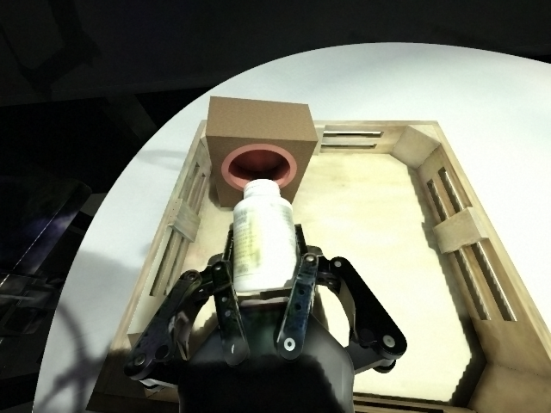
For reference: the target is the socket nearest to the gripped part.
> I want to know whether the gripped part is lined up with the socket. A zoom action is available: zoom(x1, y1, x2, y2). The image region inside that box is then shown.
zoom(160, 90, 390, 320)
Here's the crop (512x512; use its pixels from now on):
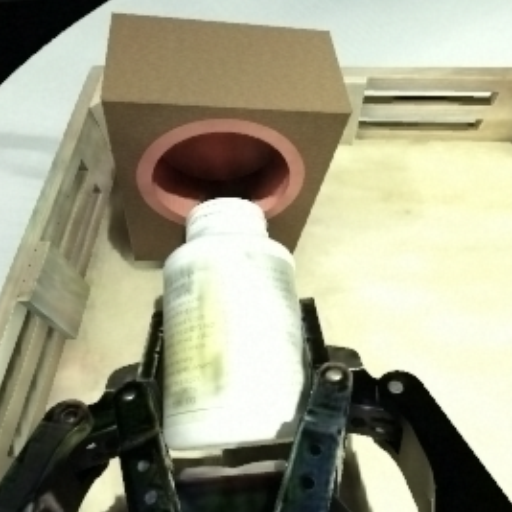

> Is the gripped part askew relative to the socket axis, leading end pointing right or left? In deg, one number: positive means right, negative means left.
0

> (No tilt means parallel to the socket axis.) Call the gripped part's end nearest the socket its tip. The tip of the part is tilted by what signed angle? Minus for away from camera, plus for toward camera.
+4°

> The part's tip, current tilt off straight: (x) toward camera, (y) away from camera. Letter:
x

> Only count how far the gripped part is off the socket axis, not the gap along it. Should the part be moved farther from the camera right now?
No

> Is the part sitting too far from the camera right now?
Yes
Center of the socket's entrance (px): (222, 183)
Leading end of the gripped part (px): (226, 218)
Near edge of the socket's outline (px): (218, 131)
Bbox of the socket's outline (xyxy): [152, 131, 290, 222]
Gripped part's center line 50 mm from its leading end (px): (233, 324)
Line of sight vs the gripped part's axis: 59°
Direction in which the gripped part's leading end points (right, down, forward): [-0.09, -0.90, 0.43]
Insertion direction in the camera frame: [-0.09, -0.86, 0.50]
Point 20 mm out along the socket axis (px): (224, 223)
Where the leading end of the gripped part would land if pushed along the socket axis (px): (225, 214)
